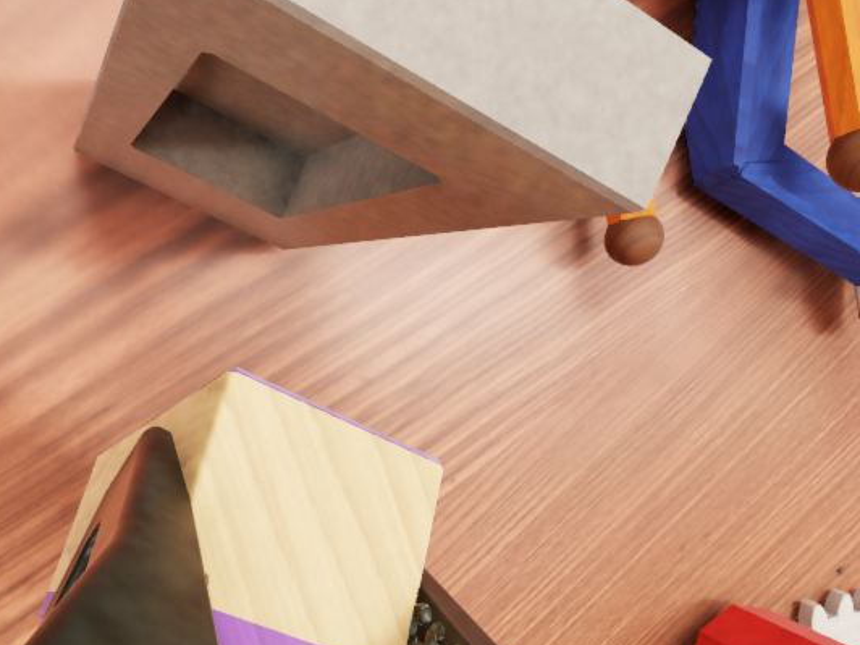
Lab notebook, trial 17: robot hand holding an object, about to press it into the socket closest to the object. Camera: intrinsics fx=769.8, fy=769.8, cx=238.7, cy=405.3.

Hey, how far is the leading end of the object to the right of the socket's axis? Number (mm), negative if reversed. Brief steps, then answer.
Leading end at (240, 455), socket at (253, 159)
Gap along the axis ≈ 43.4 mm
Pushed straight in, it lands at (347, 196)
Its miss has a component of 101.0 px to the right
Scale that way ≈ 6.47 px/mm
Offset = 101.0 / 6.47 = 15.6 mm
Answer: 15.6
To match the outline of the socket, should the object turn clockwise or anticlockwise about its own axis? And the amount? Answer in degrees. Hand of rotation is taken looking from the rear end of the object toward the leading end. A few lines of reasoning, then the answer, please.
Across its leading end, its midline runs from (149, 417) to (324, 490)
Matched to the socket, that would run from (148, 417) to (324, 490)
So it's rolled about 0°
Answer: 0 deg
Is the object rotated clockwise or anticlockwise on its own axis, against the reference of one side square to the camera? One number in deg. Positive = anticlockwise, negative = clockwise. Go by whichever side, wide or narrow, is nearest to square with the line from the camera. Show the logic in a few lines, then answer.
Across its leading end, its midline runs from (149, 417) to (324, 490)
Square to the camera, that would run from (144, 426) to (336, 484)
So it's rolled about 20° clockwise
Answer: -20
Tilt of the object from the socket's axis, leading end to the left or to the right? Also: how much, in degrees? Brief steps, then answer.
Leading end at (240, 455)
10 mm back along its center line: (221, 515)
If it were straight, that would be at (215, 513)
The difference has a component of 4.7 px to the right
At about 6.43 px/mm, that's 4.7 / 6.43 = 0.7 mm
Its rear end leans asin(0.7 / 10) = 4° that way, so its leading end points to the left
Answer: left, 4 deg
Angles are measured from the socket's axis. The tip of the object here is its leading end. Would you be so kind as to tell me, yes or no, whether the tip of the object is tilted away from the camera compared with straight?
Yes
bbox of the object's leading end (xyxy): [98, 360, 450, 509]
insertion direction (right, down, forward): [0.38, -0.92, -0.05]
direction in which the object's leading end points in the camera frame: [0.28, -0.90, 0.34]
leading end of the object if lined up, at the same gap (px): (148, 417)
